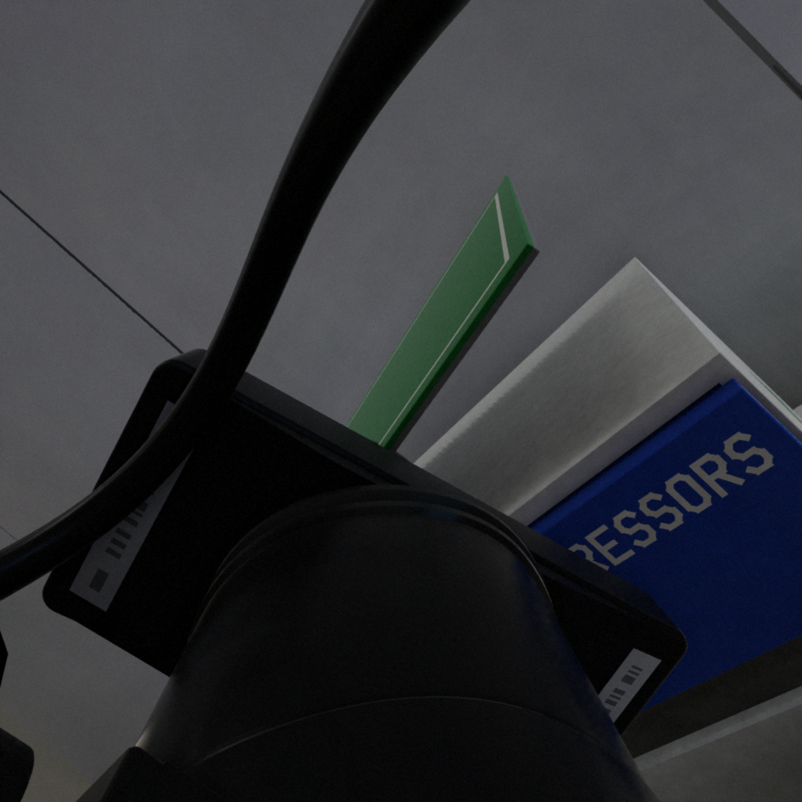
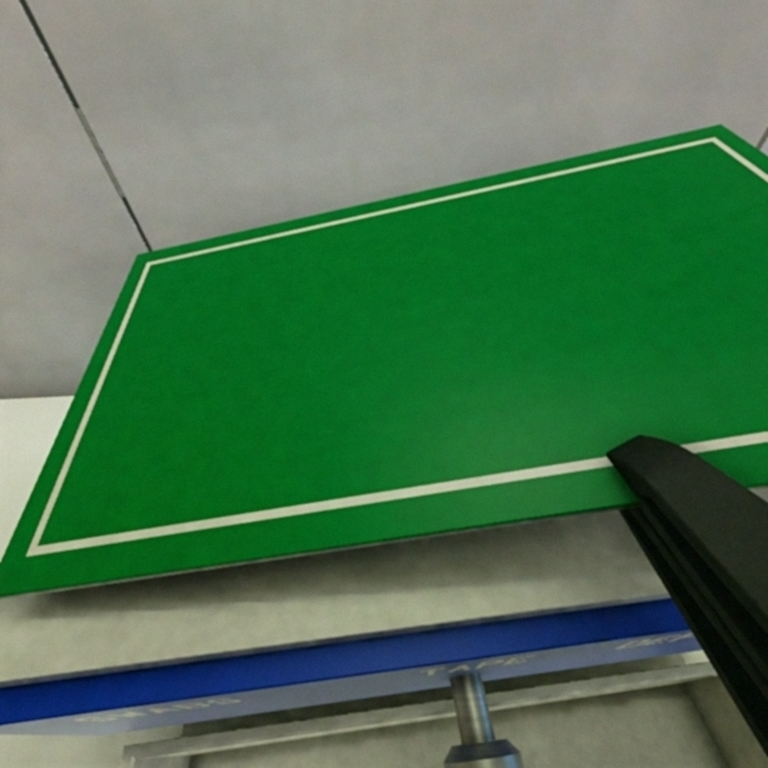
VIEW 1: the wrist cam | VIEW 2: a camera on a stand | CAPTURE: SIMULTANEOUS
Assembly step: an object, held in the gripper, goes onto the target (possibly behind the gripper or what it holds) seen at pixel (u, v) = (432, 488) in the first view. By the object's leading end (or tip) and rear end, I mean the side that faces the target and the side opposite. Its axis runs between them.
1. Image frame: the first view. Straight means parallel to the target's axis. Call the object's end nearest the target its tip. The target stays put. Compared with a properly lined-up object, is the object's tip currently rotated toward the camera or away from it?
The tip is rotated 4° away from the camera.
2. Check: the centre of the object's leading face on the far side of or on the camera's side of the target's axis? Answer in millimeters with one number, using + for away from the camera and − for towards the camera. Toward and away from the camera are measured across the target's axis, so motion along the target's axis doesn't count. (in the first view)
-10.5
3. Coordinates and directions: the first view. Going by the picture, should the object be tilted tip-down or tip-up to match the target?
tip-down
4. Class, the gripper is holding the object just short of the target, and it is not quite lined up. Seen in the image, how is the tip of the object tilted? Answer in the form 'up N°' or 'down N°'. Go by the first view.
up 13°
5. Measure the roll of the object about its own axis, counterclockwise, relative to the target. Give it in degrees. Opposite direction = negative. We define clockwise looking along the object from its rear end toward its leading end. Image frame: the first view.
-1
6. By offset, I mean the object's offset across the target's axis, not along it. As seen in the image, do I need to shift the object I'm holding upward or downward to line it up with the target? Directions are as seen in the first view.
upward
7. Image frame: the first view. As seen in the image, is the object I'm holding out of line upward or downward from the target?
downward
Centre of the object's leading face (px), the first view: (366, 437)
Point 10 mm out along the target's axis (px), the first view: (417, 474)
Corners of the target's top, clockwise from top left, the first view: (338, 532), (635, 255), (722, 350), (203, 751)
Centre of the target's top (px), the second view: (420, 381)
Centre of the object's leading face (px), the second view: (440, 313)
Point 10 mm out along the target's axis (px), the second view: (421, 363)
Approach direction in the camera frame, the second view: [0.03, 0.70, 0.71]
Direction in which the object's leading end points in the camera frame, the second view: [0.17, 0.54, 0.83]
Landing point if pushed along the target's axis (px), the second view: (432, 400)
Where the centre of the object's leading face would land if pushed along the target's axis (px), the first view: (431, 496)
